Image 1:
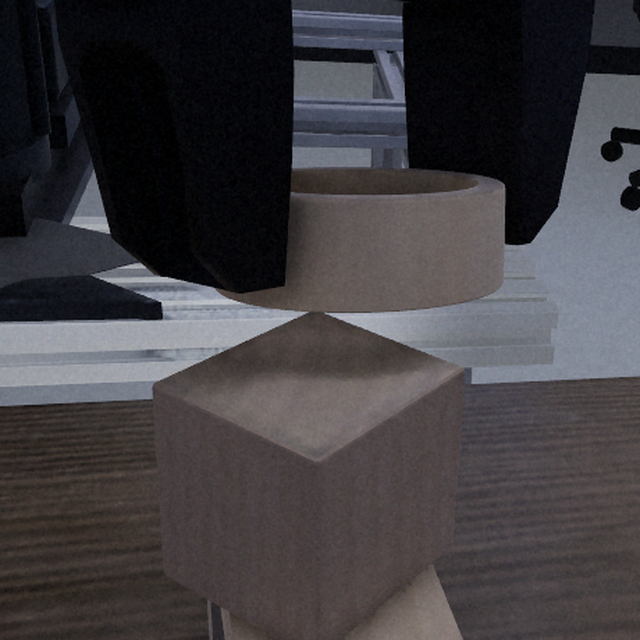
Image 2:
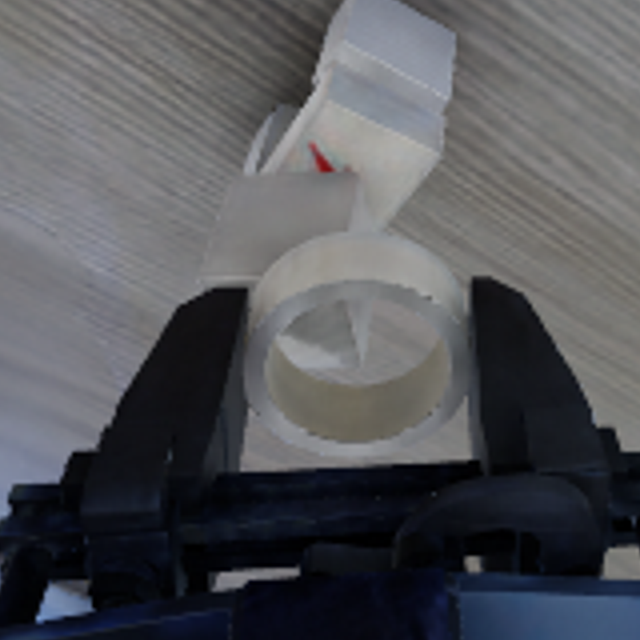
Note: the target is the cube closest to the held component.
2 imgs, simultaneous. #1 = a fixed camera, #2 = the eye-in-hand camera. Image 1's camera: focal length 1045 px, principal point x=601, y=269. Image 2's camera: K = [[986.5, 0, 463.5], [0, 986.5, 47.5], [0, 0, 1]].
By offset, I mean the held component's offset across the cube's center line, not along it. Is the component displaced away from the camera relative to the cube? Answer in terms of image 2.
No
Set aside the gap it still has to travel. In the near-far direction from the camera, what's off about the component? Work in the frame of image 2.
It's too near the camera.
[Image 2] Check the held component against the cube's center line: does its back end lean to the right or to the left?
Right
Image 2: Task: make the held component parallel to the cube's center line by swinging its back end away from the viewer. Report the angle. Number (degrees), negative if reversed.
12.4
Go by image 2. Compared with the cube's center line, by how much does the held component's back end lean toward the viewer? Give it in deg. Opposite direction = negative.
12.4
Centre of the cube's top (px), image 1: x=315, y=373
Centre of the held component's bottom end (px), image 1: x=363, y=281
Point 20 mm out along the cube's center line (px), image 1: x=316, y=236
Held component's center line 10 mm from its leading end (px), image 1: x=362, y=215
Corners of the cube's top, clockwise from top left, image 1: x=148, y=380, x=315, y=304, x=468, y=367, x=315, y=463
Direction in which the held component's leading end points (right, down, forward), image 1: [-0.03, 0.98, 0.19]
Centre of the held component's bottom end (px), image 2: x=358, y=319
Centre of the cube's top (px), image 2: x=282, y=326
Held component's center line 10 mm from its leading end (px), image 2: x=358, y=354
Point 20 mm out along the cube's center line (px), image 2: x=261, y=411
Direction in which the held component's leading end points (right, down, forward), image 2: [-0.09, -0.39, 0.91]
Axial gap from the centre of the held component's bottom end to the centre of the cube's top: 5 mm
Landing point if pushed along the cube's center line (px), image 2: x=362, y=299
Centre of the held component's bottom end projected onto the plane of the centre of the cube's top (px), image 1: x=362, y=312
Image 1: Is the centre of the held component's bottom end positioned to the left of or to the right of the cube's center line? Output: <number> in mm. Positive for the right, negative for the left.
6
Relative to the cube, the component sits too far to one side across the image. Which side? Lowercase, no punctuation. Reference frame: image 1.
right
